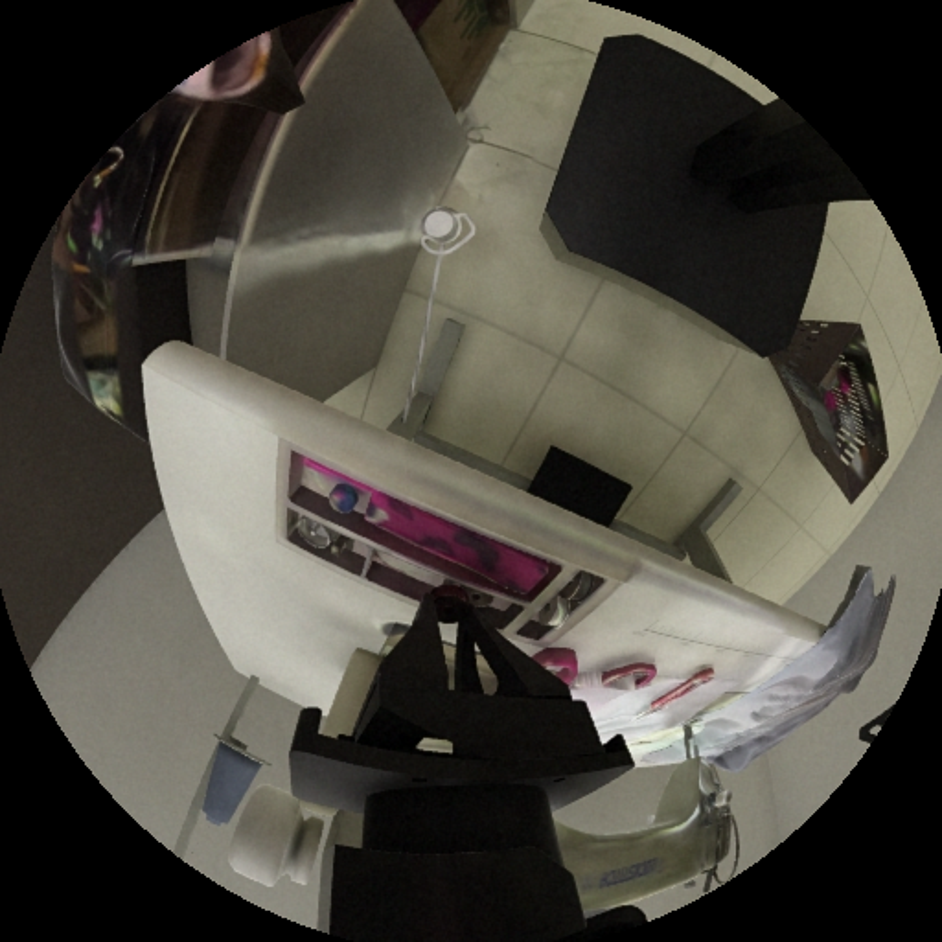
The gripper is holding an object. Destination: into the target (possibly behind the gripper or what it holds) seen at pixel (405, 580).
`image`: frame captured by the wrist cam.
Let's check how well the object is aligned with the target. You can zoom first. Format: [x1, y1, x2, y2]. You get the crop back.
[330, 390, 620, 680]
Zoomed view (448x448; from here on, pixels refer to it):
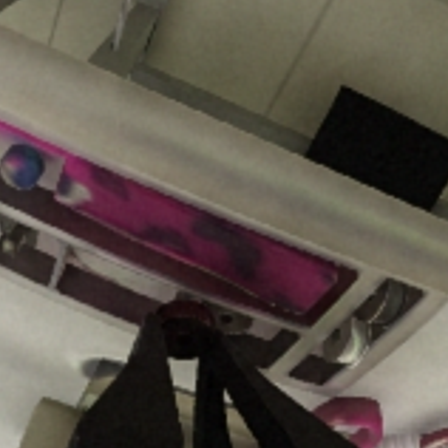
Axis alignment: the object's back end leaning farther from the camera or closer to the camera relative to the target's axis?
closer
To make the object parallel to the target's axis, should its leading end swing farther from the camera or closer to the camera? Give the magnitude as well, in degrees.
closer, 10°
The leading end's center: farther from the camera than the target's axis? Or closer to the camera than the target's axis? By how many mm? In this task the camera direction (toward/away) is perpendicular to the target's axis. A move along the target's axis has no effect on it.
closer, 8.4 mm
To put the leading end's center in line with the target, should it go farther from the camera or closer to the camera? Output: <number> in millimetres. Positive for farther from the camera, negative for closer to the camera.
+8.4
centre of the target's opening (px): [117, 293]
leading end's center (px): [183, 321]
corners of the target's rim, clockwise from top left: [67, 243], [188, 294], [161, 334], [53, 290]
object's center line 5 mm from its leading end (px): [183, 332]
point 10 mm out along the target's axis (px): [109, 314]
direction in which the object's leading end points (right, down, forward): [-0.05, -0.40, 0.92]
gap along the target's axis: 9.7 mm
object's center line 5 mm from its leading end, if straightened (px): [181, 333]
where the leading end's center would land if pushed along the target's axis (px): [188, 299]
